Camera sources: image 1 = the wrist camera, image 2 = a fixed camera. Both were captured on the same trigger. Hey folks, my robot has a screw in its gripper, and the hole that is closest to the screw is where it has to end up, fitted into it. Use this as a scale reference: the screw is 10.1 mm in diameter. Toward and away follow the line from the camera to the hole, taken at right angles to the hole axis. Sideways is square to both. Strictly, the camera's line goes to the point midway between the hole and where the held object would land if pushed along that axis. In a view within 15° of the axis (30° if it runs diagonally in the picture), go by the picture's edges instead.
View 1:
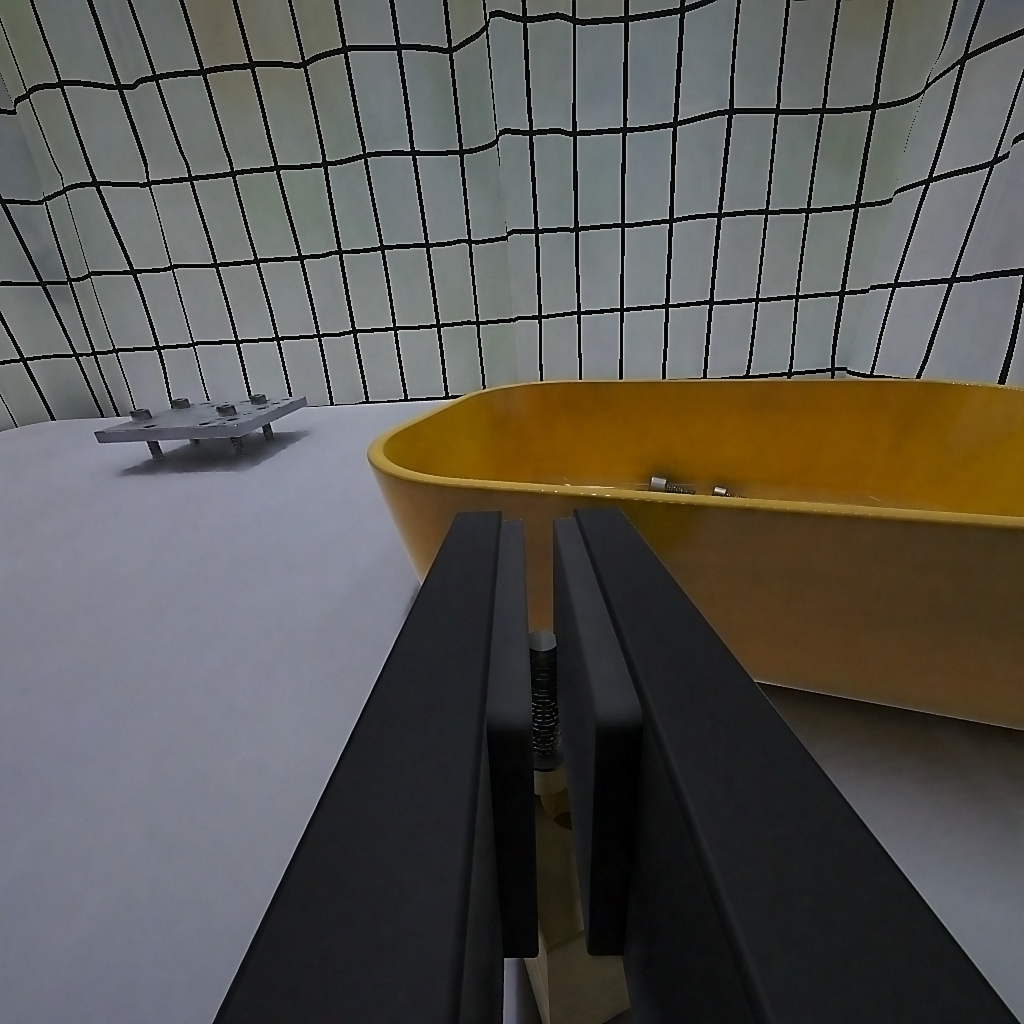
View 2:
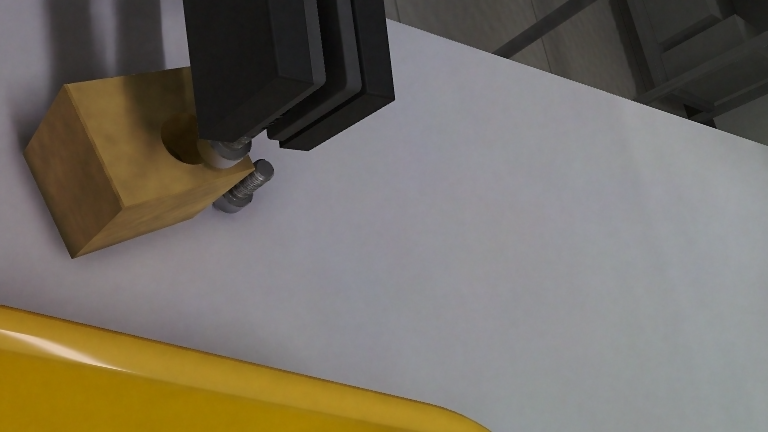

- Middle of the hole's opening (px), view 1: [576, 791]
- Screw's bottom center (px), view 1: [543, 768]
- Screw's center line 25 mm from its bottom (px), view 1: [541, 645]
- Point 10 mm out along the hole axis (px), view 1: [577, 750]
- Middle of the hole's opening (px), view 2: [188, 138]
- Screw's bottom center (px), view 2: [217, 146]
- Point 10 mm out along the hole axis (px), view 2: [209, 117]
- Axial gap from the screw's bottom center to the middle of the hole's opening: 2 mm
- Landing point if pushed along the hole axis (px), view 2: [212, 151]
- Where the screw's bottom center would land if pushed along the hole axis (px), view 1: [544, 778]
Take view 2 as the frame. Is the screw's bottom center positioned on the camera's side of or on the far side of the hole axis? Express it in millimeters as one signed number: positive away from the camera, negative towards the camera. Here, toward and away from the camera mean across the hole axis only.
2
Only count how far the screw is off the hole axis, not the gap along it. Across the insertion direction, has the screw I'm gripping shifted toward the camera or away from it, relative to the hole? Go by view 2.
It has shifted away from the camera.
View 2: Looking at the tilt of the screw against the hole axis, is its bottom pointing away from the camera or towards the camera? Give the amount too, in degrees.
Away, 4 degrees
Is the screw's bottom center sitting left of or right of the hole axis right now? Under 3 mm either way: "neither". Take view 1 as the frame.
Left
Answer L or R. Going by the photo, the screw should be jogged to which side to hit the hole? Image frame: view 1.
R
